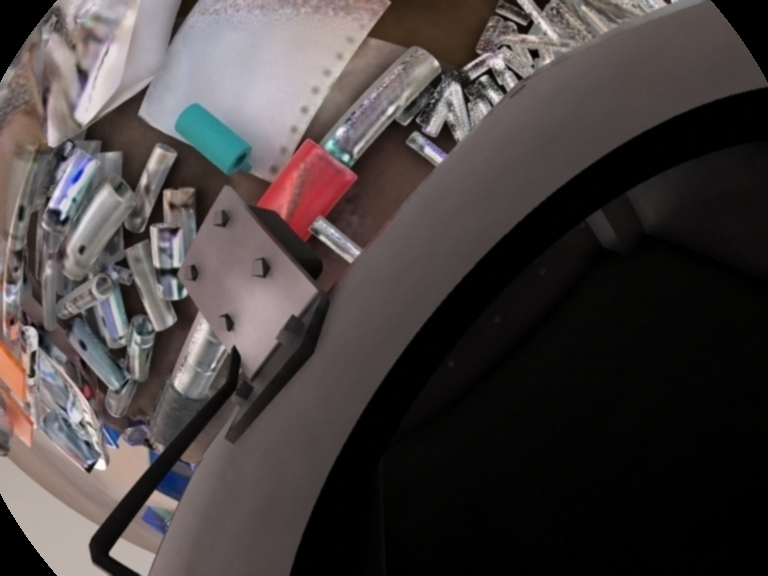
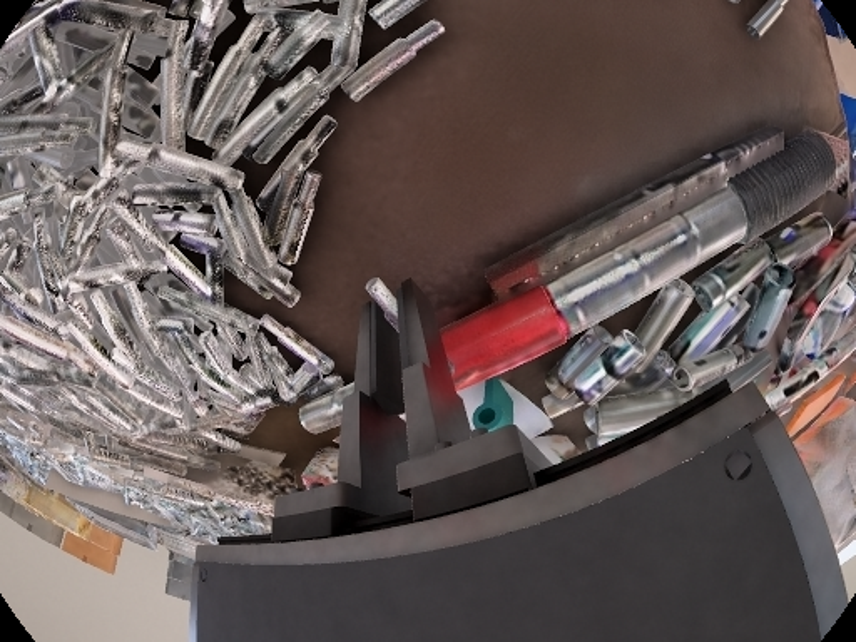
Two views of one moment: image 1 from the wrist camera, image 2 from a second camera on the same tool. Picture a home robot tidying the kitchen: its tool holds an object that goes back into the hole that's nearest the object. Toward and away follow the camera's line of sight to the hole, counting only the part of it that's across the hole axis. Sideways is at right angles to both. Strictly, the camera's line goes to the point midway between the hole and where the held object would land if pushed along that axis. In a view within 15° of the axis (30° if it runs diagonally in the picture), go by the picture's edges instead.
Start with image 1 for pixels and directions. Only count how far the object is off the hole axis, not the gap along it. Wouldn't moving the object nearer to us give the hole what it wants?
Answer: No
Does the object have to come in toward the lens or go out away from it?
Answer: out
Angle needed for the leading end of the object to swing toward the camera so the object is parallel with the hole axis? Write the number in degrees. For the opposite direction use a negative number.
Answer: -1
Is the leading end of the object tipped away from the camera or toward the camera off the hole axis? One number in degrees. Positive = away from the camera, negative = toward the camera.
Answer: -1
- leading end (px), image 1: (313, 222)
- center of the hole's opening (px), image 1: (239, 160)
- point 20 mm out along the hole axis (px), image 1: (269, 185)
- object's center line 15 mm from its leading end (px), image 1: (337, 241)
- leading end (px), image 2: (446, 371)
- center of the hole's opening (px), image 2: (486, 416)
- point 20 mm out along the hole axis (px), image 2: (472, 398)
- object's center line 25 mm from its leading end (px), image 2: (416, 336)
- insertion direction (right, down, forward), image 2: [0.49, 0.64, 0.60]
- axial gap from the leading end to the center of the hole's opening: 0.0482 m
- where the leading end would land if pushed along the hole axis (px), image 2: (486, 419)
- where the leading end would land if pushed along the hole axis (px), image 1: (238, 159)
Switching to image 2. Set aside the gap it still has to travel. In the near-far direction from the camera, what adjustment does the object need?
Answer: Move it farther from the camera.
